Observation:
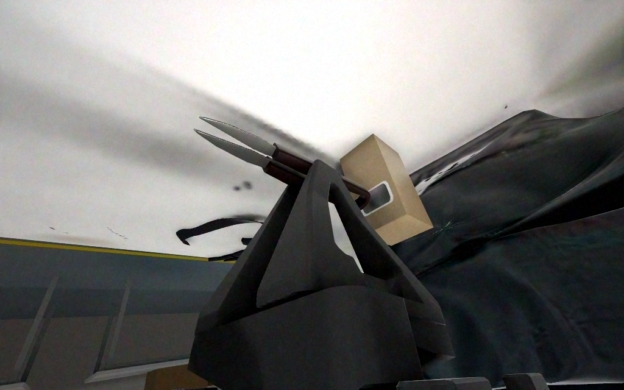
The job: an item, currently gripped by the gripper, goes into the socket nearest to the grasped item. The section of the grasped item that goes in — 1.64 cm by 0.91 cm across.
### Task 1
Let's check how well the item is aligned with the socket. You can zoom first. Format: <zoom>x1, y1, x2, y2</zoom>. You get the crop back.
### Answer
<zoom>310, 160, 410, 260</zoom>
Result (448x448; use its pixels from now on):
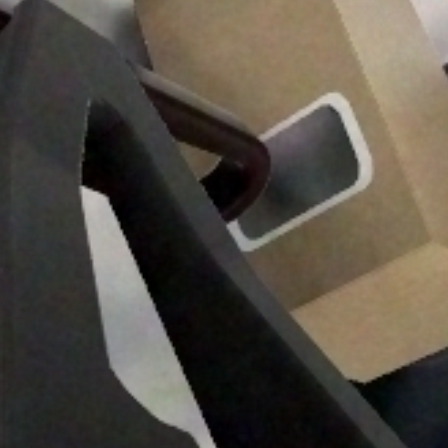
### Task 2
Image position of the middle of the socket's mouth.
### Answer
(288, 173)
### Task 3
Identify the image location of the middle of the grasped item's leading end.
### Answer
(244, 188)
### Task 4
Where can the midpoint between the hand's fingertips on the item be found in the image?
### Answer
(13, 64)
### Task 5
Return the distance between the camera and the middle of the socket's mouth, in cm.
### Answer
17.1 cm
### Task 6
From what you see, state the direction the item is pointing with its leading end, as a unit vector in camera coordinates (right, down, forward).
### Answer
[0.73, 0.30, 0.62]
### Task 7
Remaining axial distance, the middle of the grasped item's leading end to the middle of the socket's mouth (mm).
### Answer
12.4 mm
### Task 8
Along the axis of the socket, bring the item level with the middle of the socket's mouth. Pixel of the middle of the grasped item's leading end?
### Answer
(292, 209)
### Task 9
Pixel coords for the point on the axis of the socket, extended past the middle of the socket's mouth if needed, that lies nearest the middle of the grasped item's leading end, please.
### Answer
(241, 150)
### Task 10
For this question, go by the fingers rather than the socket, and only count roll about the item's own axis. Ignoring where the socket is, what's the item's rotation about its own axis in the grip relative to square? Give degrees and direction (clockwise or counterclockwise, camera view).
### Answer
24° counterclockwise
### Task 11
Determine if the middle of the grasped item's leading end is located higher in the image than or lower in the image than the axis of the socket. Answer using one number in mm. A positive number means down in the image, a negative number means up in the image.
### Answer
+4.8
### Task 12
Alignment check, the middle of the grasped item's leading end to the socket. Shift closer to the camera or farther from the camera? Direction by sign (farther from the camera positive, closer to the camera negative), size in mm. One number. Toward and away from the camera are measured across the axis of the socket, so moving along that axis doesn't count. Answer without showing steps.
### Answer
+3.5
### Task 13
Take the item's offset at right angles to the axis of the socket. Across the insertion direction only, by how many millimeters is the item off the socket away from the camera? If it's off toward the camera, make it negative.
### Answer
-3.5 mm
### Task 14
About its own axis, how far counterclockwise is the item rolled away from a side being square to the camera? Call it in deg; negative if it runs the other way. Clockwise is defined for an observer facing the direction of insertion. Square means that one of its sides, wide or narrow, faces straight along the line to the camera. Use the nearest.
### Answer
-17
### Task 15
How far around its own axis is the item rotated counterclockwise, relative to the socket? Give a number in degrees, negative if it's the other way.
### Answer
+23
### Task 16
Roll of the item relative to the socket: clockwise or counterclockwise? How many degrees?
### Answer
23 deg counterclockwise
